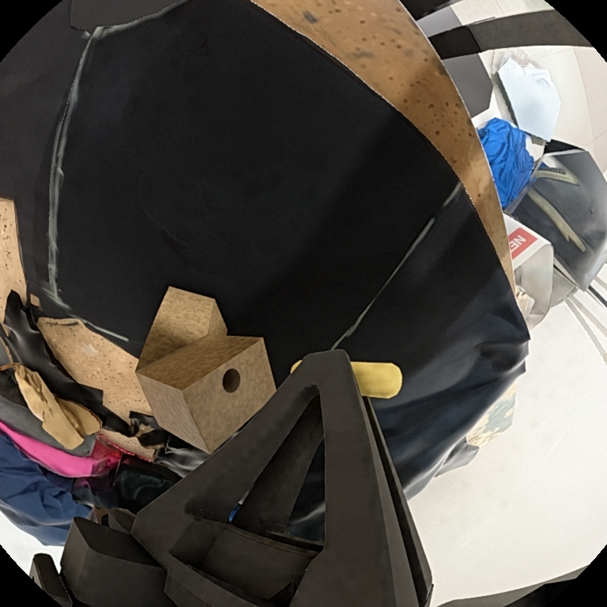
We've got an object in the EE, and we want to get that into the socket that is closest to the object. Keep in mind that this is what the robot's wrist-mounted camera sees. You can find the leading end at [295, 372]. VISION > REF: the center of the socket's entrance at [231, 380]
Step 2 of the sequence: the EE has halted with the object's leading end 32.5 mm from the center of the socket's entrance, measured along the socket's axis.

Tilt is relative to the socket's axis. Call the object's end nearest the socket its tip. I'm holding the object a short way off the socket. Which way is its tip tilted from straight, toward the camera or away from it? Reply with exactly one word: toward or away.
away
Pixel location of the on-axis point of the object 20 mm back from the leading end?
[343, 377]
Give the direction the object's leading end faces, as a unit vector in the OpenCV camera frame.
[-0.79, 0.07, 0.61]
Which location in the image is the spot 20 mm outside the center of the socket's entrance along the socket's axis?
[266, 387]
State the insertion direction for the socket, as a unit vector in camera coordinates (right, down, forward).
[-0.86, 0.04, 0.51]
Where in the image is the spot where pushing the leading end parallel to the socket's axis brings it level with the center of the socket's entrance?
[233, 364]
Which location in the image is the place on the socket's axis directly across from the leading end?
[293, 392]
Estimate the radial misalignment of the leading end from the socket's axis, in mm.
7 mm
